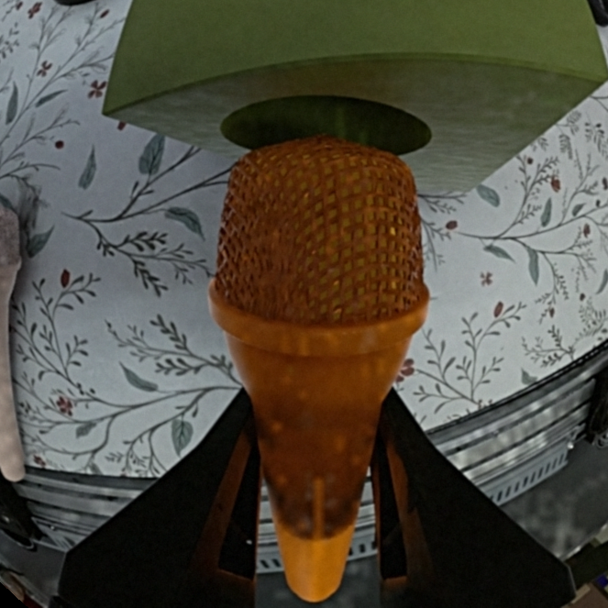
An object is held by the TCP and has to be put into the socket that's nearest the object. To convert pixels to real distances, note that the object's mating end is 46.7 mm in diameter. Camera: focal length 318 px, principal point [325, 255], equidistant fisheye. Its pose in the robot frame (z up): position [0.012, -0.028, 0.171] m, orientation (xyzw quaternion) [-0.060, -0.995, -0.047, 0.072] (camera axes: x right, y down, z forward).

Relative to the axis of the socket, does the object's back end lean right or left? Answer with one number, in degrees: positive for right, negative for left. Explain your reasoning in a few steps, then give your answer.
Leading end at [323, 133]
50 mm back along its center line: [317, 347]
If it were straight, that would be at [314, 362]
The difference has a component of 2.2 px right
At about 4.26 px/mm, that's 2.2 / 4.26 = 0.5 mm
Its back end leans asin(0.5 / 50) = 1° that way, so its leading end points left
Final answer: 1
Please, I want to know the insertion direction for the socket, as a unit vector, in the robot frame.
[-0.15, -0.99, 0.00]
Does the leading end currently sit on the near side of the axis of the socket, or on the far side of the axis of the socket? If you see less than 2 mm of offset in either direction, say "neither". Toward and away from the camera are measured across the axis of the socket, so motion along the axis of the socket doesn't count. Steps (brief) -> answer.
Leading end at [323, 133], socket at [325, 137]
Gap along the axis ≈ 1.7 mm
Pushed straight in, it lands at [323, 126]
Its miss has a component of 11.2 px to the near side
Scale that way ≈ 1.31 px/mm
Offset = 11.2 / 1.31 = 8.5 mm
Final answer: near side
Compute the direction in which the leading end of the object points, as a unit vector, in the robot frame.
[-0.12, -0.98, 0.16]
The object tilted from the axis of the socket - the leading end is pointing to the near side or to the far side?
near side
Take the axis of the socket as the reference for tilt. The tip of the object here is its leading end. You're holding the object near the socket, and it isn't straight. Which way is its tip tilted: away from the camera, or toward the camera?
toward
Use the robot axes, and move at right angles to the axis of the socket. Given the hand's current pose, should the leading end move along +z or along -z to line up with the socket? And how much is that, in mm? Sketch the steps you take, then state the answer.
Move right ≈ 0.6 mm, along [-0.98, 0.15, 0.13]
Move to the far side ≈ 8.6 mm, along [-0.13, 0.02, -0.99]
z: 0.6 × 0.13 + 8.6 × -0.99 = -8.4 mm
Final answer: -z, 8.4 mm
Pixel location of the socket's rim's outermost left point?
[224, 137]
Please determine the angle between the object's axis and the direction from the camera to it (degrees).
82°
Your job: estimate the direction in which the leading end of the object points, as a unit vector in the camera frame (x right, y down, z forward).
[0.03, -0.97, -0.24]
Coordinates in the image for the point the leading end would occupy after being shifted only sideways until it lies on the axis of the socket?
[325, 144]
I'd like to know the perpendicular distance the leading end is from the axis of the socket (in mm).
8.6 mm
